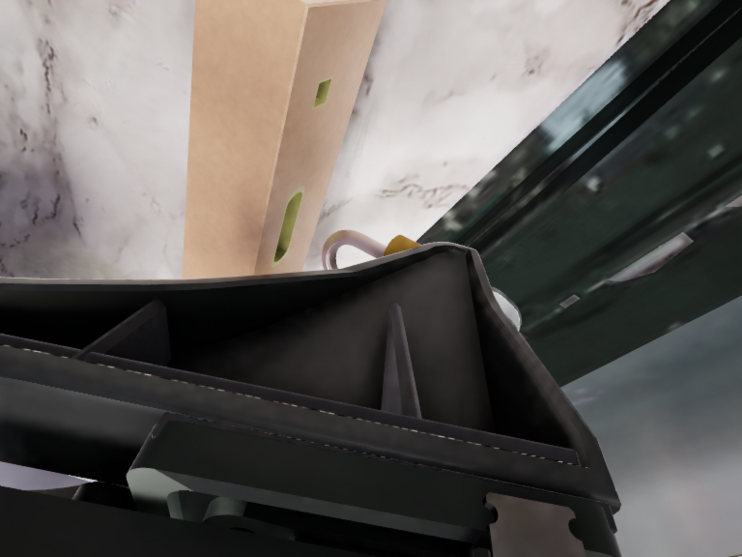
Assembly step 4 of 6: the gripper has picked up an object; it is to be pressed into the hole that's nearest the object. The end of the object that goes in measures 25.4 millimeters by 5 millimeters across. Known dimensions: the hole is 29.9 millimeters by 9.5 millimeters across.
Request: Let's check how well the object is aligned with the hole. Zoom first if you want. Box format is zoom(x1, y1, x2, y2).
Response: zoom(260, 170, 380, 290)
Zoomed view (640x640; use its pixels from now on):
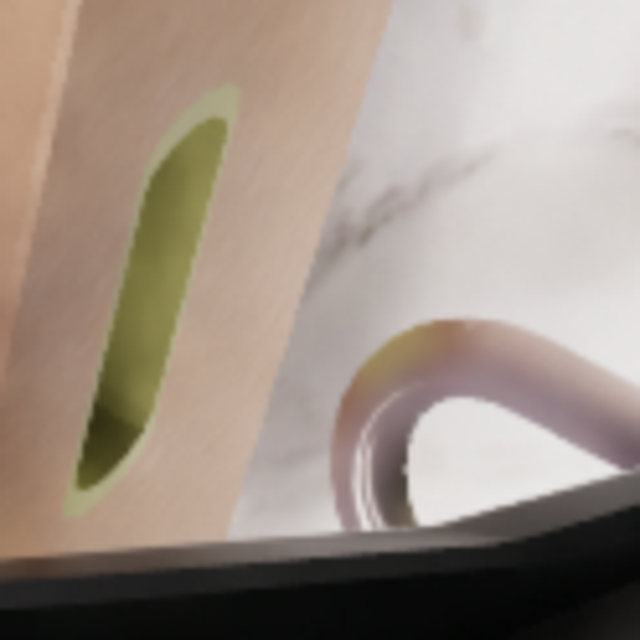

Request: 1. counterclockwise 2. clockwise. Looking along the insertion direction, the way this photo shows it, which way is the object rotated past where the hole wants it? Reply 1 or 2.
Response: 2

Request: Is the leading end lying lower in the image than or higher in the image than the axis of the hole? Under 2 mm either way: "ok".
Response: ok

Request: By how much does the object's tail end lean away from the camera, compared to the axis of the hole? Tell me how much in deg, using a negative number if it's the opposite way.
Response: -14
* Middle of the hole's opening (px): (148, 313)
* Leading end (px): (339, 422)
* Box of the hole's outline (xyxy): [74, 117, 226, 490]
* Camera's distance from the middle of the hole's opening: 15.1 cm
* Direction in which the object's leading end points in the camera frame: [-0.82, -0.46, 0.33]

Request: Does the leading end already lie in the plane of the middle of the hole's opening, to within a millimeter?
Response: No
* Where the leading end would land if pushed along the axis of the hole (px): (150, 310)
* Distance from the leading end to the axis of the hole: 0.2 mm
